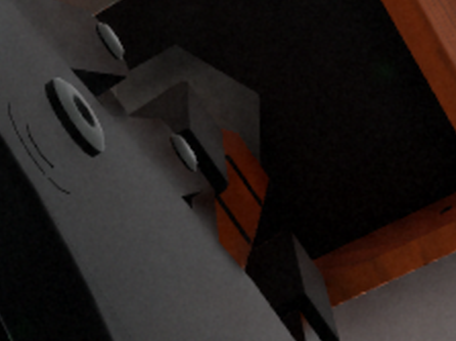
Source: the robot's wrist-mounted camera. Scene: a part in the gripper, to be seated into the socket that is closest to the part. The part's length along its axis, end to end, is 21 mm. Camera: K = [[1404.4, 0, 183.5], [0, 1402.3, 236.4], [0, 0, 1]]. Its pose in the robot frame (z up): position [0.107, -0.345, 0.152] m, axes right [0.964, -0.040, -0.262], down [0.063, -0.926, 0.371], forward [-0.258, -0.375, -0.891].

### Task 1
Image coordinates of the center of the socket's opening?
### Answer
(179, 136)

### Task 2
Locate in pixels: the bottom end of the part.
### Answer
(197, 183)

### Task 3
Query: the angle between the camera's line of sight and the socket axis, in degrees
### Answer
24°

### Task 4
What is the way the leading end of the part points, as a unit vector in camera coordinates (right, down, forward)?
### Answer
[0.18, -0.49, 0.85]

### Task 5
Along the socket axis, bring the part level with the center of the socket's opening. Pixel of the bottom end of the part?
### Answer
(201, 177)

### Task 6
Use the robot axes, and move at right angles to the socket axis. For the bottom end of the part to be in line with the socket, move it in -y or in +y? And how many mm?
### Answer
+y, 4.6 mm

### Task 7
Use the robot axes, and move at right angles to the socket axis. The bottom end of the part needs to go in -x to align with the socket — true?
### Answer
Yes

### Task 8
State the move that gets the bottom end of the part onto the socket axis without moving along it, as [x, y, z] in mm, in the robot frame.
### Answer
[-2.3, 4.6, 0.0]

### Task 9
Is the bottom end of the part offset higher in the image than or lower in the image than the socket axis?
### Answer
Lower

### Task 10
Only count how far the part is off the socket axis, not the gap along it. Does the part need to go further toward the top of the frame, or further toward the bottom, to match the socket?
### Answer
Further toward the top

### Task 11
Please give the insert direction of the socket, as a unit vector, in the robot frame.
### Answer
[0.00, 0.00, -1.00]

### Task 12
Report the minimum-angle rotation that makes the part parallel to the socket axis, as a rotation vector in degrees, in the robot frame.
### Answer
[-8, -4, 0]

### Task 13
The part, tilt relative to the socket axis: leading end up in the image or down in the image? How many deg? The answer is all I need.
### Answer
Up, 7°

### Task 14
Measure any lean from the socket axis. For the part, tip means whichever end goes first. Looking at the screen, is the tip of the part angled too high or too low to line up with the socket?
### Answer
Too high
